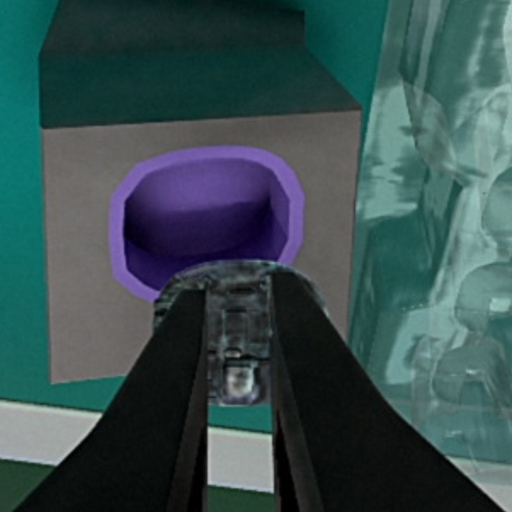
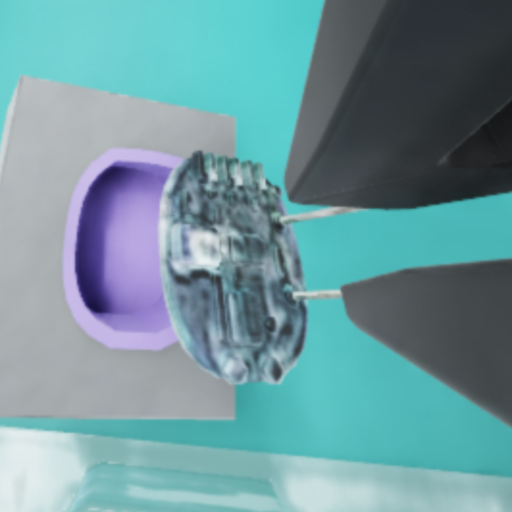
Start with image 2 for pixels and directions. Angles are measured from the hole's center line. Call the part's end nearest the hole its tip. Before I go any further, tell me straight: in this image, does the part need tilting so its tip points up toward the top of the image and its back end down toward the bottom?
Yes
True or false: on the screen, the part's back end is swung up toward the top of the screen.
True
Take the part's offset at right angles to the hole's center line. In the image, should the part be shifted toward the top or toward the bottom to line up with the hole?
Toward the bottom
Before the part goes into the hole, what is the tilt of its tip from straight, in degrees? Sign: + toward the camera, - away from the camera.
+7°
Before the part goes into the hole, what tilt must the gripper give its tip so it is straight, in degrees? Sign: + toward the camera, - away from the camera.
-7°
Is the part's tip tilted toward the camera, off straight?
Yes.
